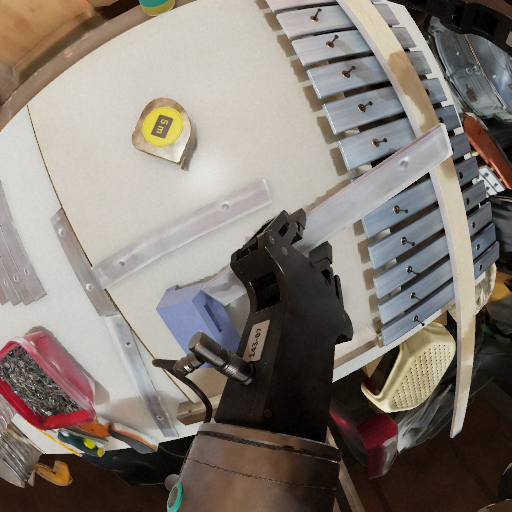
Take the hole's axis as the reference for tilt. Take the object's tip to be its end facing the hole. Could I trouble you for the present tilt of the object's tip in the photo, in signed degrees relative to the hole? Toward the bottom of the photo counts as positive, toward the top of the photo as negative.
+15°

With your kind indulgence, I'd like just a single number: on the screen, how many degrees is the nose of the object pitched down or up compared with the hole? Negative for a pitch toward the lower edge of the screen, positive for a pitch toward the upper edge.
-15°

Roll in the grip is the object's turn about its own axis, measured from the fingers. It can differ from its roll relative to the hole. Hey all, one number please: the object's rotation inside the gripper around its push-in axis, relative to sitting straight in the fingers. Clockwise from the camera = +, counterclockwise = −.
-14°

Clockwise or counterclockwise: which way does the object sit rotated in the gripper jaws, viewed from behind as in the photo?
Counterclockwise

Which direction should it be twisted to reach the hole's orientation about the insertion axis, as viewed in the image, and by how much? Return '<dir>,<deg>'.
clockwise,25

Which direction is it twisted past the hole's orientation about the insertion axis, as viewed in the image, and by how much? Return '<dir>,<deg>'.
counterclockwise,25

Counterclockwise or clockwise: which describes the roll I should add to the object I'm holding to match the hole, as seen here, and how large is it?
Clockwise, 25°.

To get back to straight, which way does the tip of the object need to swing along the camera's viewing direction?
Toward the camera

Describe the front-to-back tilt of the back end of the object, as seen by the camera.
Leaning toward the camera

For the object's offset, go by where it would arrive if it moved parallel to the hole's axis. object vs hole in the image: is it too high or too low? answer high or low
high
